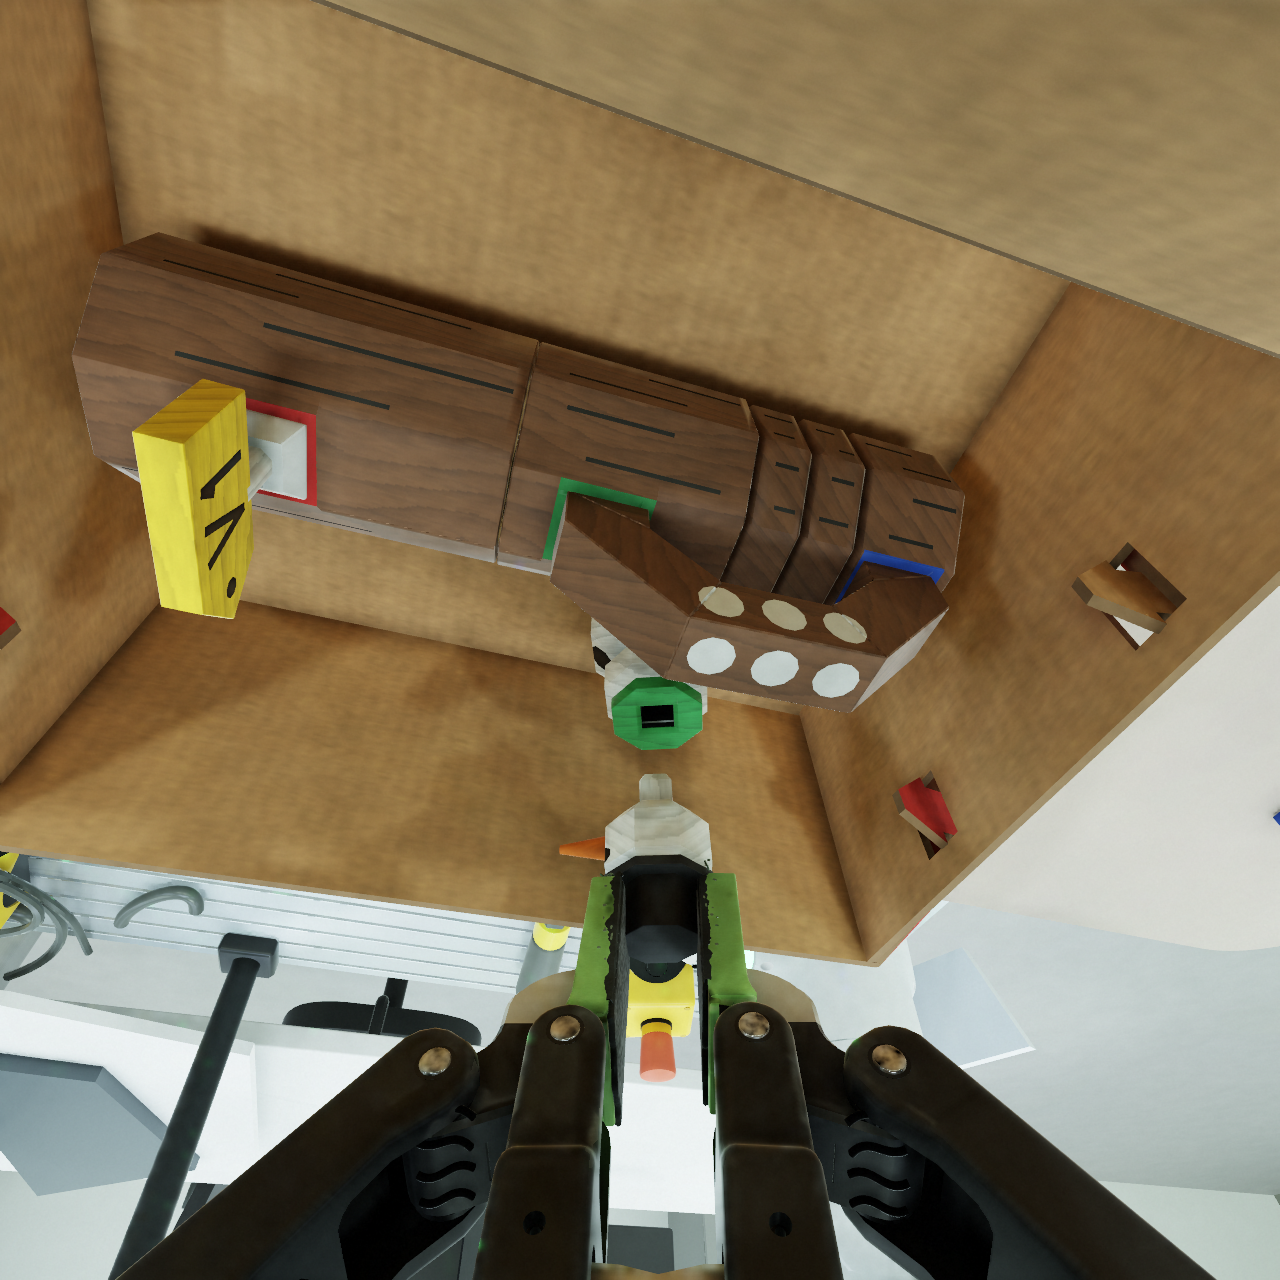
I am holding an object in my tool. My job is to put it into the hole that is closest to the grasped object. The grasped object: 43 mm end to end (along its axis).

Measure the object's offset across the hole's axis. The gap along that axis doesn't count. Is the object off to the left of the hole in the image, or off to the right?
It's off to the left.
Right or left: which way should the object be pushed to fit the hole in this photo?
It should be pushed to the right.
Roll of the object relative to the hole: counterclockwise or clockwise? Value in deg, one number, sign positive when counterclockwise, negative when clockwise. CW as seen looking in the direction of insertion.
-1
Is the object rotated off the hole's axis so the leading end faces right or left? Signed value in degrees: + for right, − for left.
0
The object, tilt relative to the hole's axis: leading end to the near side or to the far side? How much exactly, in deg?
1° to the near side
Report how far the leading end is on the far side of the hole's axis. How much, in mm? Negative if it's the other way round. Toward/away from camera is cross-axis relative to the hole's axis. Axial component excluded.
0
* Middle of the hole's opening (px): [657, 719]
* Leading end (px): [655, 779]
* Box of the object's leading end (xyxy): [641, 771, 668, 788]
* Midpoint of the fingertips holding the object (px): [660, 915]
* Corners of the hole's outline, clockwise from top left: [637, 707], [675, 705], [676, 731], [640, 733]
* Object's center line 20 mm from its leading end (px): [657, 848]
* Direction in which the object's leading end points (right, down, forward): [-0.01, -0.65, 0.76]
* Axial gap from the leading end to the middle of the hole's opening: 21 mm
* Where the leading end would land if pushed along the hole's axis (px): [652, 721]
